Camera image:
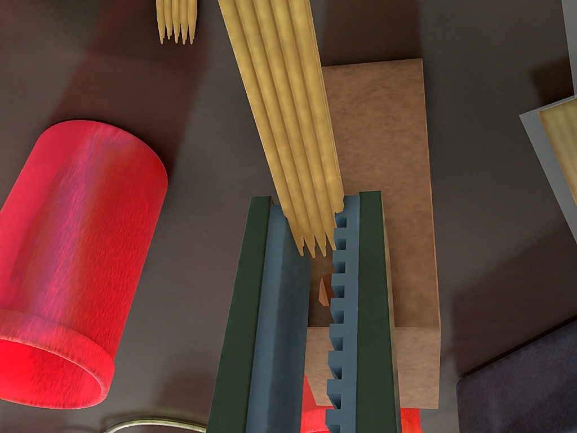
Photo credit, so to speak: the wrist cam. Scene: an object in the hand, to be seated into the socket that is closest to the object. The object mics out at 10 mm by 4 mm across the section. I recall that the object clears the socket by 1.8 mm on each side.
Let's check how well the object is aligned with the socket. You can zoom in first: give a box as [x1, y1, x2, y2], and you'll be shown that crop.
[180, 130, 420, 370]
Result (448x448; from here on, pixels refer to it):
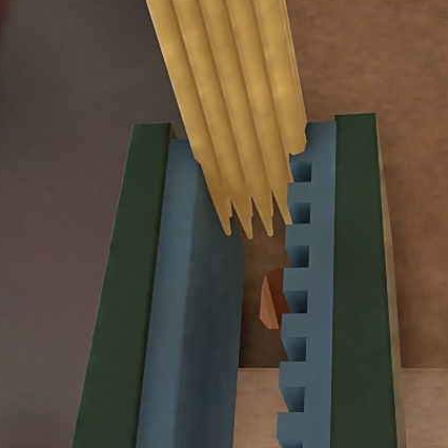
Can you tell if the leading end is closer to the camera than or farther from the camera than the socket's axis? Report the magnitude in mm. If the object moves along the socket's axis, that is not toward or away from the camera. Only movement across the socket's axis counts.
Closer, 0.1 mm
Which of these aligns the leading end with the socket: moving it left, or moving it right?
Right
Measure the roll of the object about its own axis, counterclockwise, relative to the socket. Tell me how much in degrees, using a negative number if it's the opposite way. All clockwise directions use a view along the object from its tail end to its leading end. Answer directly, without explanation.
1
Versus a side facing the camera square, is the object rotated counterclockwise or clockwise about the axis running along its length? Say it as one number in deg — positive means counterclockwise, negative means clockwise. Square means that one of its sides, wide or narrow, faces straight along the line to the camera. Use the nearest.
-14
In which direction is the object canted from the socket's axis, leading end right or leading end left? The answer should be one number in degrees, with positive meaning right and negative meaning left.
1
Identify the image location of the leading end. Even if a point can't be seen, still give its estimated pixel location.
[272, 228]
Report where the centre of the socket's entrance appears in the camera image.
[324, 297]
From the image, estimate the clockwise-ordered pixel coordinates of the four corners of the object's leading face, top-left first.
[228, 219], [317, 215], [316, 238], [226, 242]
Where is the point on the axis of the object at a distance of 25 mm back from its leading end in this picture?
[228, 46]
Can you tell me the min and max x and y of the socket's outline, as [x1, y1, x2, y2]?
[258, 266, 390, 329]
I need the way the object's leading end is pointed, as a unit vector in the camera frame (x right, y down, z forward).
[0.19, 0.63, 0.76]
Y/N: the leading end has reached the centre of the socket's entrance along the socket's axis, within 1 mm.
No
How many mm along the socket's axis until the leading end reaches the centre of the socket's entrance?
13.9 mm
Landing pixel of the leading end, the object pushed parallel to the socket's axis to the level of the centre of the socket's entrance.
[289, 305]
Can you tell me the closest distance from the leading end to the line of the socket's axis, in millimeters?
3.8 mm
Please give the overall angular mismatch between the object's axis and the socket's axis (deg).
1 degree
